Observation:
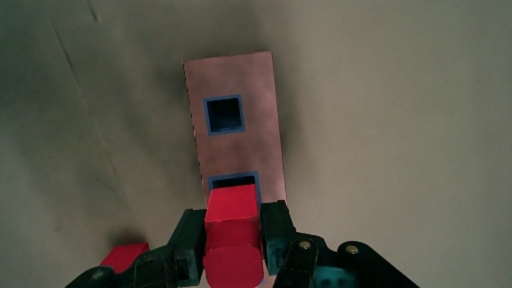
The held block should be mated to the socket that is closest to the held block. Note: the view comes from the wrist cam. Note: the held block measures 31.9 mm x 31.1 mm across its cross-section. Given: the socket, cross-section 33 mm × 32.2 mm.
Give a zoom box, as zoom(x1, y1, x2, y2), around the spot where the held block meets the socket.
zoom(140, 118, 310, 288)
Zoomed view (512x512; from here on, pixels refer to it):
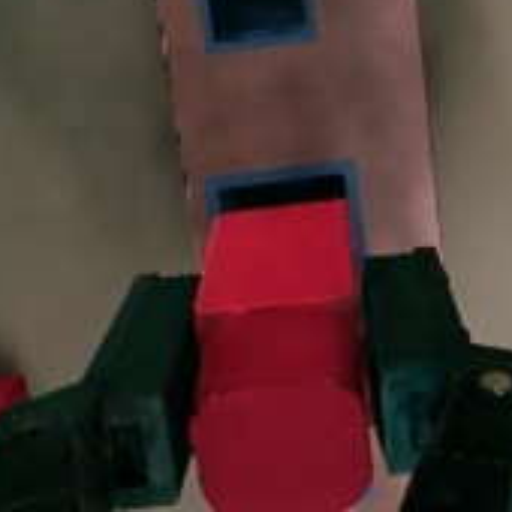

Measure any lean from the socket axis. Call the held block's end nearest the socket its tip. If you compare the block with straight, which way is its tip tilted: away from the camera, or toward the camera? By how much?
Toward the camera, 7 degrees

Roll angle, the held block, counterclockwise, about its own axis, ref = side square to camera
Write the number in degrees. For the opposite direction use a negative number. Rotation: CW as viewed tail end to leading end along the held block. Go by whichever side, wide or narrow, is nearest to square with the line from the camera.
+9

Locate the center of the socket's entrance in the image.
[289, 241]

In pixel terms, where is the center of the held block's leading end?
[290, 264]

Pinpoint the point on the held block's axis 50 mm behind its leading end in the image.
[284, 417]

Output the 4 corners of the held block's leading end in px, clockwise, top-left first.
[215, 213], [347, 198], [361, 313], [235, 328]

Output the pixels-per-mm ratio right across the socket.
3.9

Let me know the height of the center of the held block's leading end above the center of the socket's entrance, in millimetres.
13.1 mm

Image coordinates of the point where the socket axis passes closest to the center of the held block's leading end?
[287, 263]

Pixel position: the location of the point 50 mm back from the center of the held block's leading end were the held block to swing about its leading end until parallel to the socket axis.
[279, 385]
